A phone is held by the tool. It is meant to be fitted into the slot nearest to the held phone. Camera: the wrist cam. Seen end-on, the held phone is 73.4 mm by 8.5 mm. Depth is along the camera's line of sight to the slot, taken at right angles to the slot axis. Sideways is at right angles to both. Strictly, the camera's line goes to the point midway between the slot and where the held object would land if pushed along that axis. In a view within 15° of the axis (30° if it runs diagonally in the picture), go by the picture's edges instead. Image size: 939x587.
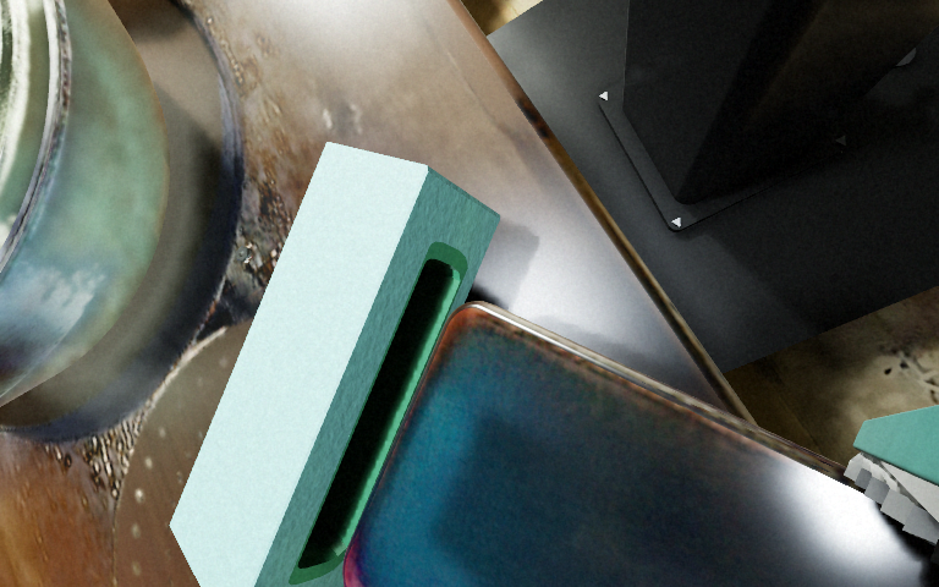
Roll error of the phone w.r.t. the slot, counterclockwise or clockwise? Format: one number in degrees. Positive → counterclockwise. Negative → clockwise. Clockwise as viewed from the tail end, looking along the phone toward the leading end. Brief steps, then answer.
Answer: Across its leading end, its midline runs from (348, 562) to (460, 307)
Matched to the slot, that would run from (349, 562) to (459, 306)
So it's rolled about 1° clockwise
So: -1
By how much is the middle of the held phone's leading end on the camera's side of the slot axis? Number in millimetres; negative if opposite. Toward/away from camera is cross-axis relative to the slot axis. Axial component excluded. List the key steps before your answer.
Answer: Leading end at (404, 435), slot at (383, 415)
Gap along the axis ≈ 6.9 mm
Pushed straight in, it lands at (386, 421)
Its miss has a component of 6.1 px away from the camera
Scale that way ≈ 2.57 px/mm
Offset = 6.1 / 2.57 = 2.4 mm
So: -2.4
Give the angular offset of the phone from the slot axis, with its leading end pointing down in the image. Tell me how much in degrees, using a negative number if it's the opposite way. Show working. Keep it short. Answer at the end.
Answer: Leading end at (404, 435)
30 mm back along its center line: (501, 516)
If it were straight, that would be at (502, 515)
The difference has a component of 0.9 px down in the image
At about 5.46 px/mm, that's 0.9 / 5.46 = 0.2 mm
Its tail end leans asin(0.2 / 30) = 0° that way
So: 0
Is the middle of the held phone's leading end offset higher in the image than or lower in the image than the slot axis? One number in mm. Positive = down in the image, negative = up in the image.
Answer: 0.5
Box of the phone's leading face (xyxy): [335, 303, 469, 566]
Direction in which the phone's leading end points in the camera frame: [-0.72, -0.33, 0.61]
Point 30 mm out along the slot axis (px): (473, 489)
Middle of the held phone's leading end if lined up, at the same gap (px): (401, 430)
